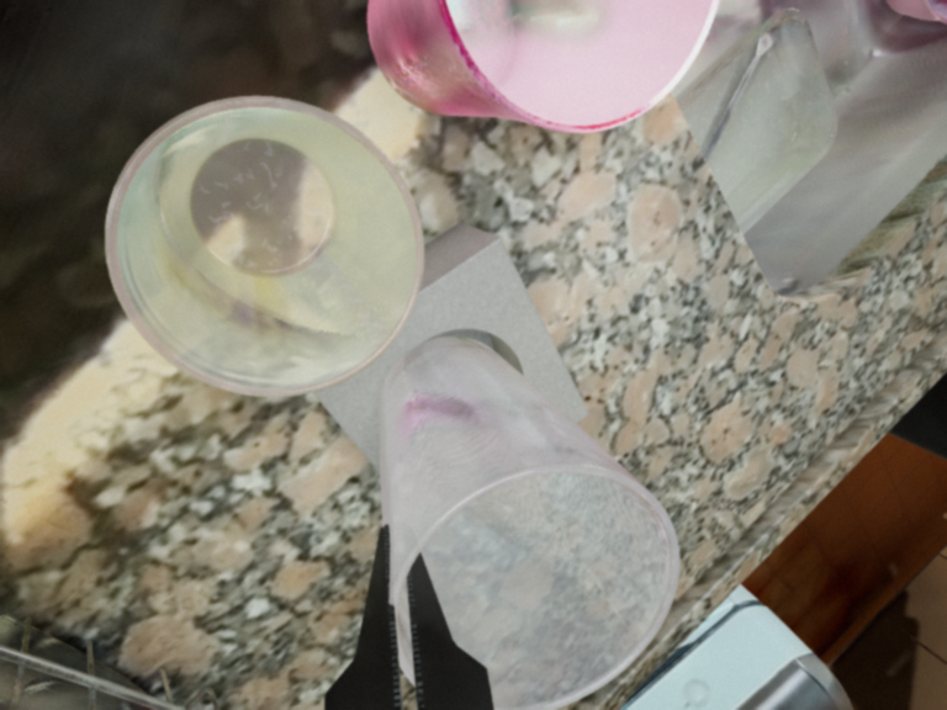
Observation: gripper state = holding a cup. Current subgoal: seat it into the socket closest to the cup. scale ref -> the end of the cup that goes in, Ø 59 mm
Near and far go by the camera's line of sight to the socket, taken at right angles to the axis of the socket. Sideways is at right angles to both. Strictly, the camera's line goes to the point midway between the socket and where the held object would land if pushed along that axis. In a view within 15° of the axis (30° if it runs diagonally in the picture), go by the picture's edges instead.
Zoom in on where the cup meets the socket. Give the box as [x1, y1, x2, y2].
[300, 140, 870, 710]
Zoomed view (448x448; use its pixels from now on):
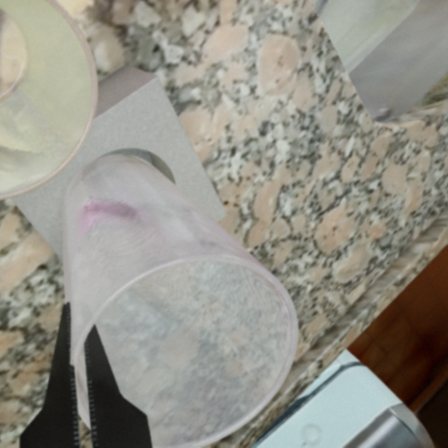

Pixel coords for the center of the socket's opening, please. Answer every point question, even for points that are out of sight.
(124, 203)

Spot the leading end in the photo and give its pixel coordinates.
(116, 204)

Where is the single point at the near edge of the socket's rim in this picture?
(92, 162)

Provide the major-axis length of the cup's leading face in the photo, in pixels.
106

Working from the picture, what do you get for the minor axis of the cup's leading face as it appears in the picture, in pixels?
95

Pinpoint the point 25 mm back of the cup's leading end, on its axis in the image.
(126, 225)

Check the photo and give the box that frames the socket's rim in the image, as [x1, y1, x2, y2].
[68, 148, 176, 253]

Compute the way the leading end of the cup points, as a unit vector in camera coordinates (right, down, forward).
[-0.23, -0.31, 0.92]

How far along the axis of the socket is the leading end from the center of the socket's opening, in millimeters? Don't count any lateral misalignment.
5 mm

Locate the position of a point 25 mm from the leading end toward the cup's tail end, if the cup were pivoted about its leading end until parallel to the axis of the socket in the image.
(133, 226)

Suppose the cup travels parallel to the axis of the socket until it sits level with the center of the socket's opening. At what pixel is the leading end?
(112, 200)

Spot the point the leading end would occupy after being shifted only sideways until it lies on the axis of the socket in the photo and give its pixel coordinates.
(127, 207)

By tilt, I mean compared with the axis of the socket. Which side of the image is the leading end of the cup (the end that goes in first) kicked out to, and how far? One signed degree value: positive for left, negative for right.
-5°

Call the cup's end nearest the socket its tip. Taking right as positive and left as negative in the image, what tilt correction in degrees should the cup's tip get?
-5°

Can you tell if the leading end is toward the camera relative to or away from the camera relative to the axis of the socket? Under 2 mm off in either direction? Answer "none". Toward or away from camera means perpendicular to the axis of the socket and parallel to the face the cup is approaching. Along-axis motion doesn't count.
toward

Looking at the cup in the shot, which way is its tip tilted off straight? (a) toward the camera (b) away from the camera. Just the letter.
b

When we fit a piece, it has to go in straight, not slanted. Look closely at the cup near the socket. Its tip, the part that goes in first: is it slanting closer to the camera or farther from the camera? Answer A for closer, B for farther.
B
